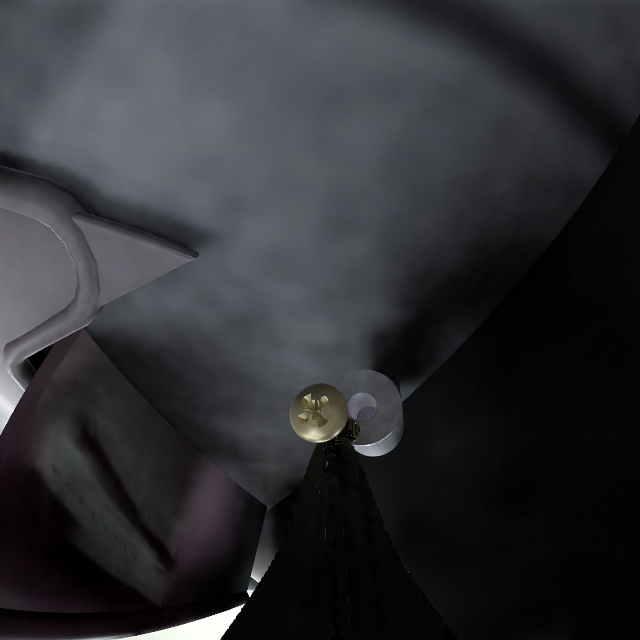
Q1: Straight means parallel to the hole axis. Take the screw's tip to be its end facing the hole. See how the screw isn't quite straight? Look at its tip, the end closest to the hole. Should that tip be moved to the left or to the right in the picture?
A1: Left

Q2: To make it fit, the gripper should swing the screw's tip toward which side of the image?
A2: Left

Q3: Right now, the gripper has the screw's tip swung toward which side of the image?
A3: Right

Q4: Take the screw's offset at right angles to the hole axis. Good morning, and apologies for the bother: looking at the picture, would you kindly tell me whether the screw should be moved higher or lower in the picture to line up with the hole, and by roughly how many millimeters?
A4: Higher, by 7 mm

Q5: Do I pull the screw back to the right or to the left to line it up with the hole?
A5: right

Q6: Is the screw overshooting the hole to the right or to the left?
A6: left

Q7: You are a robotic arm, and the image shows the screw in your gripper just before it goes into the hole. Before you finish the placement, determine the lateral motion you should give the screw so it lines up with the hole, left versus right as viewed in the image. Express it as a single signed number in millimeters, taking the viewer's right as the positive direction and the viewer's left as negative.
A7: +3 mm
